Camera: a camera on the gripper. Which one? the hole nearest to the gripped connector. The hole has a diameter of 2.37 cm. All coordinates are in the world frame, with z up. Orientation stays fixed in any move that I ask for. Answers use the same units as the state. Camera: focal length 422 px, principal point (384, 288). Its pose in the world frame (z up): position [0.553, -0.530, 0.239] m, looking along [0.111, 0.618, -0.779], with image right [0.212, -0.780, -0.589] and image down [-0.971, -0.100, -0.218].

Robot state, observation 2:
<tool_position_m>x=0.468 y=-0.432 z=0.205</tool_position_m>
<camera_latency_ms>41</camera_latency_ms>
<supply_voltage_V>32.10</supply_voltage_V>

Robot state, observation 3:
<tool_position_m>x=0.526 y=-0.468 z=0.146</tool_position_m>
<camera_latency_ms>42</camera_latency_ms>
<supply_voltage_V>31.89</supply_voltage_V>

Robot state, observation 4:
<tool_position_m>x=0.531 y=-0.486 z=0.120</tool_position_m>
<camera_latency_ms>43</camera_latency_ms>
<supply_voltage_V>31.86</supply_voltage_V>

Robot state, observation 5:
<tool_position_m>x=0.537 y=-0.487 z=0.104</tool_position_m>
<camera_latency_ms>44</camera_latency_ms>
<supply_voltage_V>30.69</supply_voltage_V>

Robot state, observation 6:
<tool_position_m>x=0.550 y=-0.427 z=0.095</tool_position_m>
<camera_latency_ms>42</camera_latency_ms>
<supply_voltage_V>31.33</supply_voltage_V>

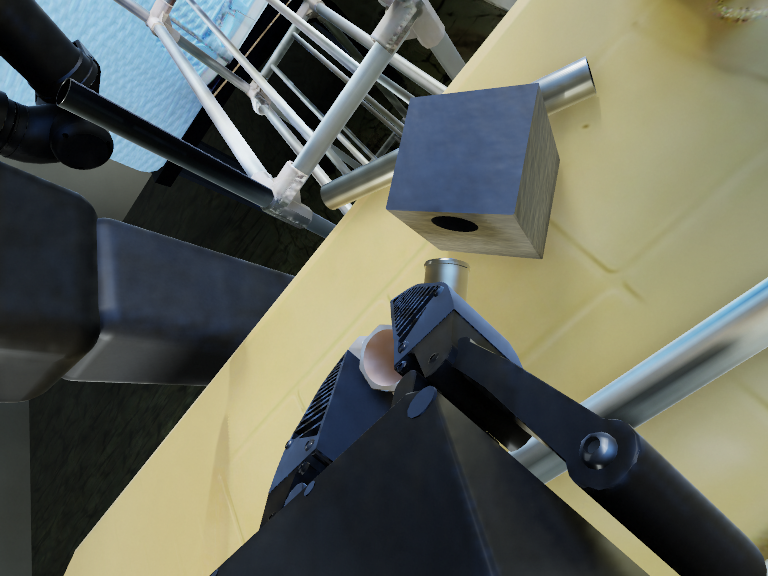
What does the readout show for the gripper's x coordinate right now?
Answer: 0.550 m
